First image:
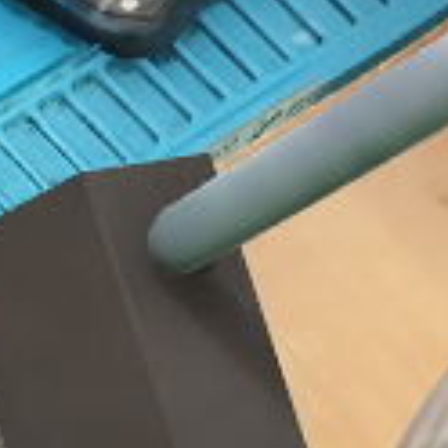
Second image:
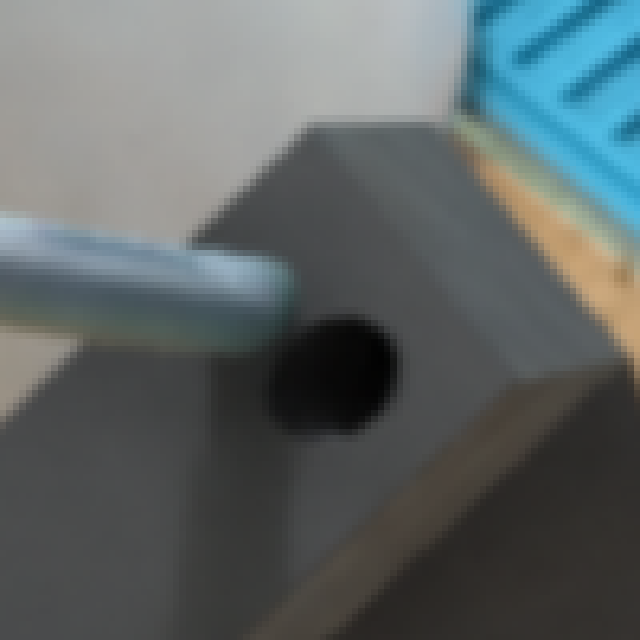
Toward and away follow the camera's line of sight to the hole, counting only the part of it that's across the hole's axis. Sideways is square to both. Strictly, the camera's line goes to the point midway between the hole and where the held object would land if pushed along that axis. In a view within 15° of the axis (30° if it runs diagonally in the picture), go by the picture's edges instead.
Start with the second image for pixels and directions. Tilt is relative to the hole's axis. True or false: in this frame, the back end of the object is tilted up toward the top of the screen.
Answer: True

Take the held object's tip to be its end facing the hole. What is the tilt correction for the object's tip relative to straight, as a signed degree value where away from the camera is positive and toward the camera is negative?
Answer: -2°

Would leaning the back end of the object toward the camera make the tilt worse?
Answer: Yes

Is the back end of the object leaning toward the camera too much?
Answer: Yes

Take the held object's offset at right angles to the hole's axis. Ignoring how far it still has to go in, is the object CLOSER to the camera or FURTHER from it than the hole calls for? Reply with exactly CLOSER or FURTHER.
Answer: FURTHER

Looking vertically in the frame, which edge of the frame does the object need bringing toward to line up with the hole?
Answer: The bottom edge
